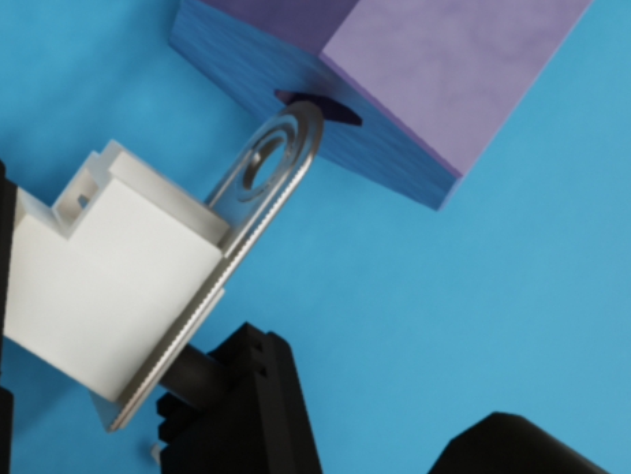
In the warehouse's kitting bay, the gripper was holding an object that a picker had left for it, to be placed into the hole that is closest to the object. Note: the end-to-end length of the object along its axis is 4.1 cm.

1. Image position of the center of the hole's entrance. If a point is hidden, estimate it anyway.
x=315, y=106
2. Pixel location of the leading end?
x=314, y=104
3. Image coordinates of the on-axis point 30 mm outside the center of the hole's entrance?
x=153, y=324
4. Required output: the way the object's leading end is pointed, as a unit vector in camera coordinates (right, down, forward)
[0.59, -0.81, -0.07]
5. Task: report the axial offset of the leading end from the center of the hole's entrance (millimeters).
0.4
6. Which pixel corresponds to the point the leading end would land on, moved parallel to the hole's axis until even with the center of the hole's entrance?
x=316, y=101
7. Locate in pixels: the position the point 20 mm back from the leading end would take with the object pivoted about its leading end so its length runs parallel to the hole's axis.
x=204, y=251
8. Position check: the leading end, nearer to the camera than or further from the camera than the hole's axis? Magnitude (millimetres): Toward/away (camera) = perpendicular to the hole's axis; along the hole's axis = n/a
2.6 mm nearer
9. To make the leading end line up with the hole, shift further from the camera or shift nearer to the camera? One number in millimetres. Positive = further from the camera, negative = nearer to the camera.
+2.6
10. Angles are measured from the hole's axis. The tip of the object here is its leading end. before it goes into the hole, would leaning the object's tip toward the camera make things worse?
yes
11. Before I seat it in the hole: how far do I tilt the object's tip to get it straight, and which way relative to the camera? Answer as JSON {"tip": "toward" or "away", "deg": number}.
{"tip": "away", "deg": 9}
